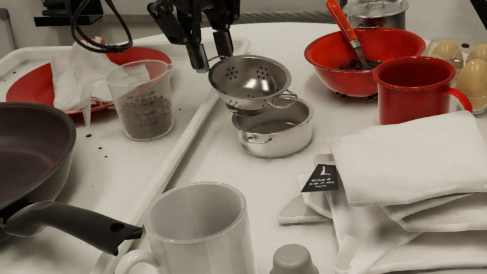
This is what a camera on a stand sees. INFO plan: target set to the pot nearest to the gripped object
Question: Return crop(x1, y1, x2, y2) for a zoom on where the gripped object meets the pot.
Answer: crop(140, 0, 330, 190)
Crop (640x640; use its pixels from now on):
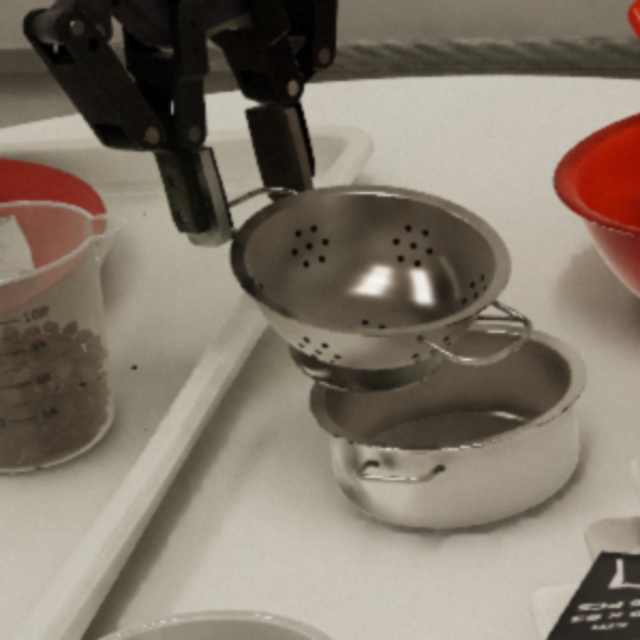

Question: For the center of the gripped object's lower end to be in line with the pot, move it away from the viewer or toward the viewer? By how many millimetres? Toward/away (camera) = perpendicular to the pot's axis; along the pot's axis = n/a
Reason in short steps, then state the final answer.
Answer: Lower end at (365, 348), pot at (446, 383)
Gap along the axis ≈ 7.4 mm
Pushed straight in, it lands at (368, 366)
Its miss has a component of 26.9 px away from the viewer
Scale that way ≈ 1.2 px/mm
Offset = 26.9 / 1.2 = 22.4 mm
So: Toward, 22.4 mm

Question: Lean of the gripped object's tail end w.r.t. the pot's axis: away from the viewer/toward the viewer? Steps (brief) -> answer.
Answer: If it were straight, the gripped object would be seen about 65° from end-on
It's seen about 55° from end-on
Its tail end leans 65 - 55 = 10° toward the viewer, so its lower end points away from the viewer
So: Toward

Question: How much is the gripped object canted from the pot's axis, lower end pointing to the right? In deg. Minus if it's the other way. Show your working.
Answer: Lower end at (365, 348)
30 mm back along its center line: (369, 280)
If it were straight, that would be at (355, 274)
The difference has a component of 13.7 px to the right
At about 2.78 px/mm, that's 13.7 / 2.78 = 4.9 mm
Its tail end leans asin(4.9 / 30) = 9° that way, so its lower end points to the left
So: -9

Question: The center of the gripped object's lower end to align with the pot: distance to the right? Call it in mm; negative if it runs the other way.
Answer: 27.6

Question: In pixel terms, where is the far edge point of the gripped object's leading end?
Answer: (363, 306)

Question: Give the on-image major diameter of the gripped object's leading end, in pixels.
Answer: 153 px

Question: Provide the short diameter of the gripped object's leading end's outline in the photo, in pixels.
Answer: 87 px

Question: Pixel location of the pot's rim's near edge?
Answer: (456, 441)

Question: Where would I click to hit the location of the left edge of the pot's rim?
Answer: (321, 400)

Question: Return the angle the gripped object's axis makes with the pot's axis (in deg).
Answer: 14 deg
